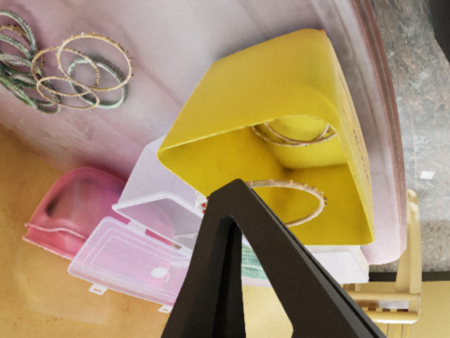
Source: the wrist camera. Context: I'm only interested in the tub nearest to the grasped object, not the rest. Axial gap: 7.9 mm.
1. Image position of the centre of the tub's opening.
(286, 208)
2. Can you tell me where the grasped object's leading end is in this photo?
(264, 207)
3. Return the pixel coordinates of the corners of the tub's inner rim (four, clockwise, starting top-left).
(149, 153), (327, 108), (374, 244), (270, 243)
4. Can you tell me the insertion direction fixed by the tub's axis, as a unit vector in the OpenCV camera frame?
[0.20, -0.90, 0.39]
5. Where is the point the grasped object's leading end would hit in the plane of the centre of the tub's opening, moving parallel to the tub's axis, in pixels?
(267, 192)
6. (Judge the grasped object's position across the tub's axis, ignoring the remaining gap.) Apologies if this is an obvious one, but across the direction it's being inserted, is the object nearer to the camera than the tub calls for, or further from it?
nearer
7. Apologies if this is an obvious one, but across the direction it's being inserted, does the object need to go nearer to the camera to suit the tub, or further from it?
further
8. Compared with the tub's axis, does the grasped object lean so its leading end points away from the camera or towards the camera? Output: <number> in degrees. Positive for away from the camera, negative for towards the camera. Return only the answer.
-1
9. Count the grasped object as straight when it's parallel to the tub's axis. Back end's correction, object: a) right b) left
b
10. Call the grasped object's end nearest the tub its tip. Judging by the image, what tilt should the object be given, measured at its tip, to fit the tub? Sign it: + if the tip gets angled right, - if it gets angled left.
13°
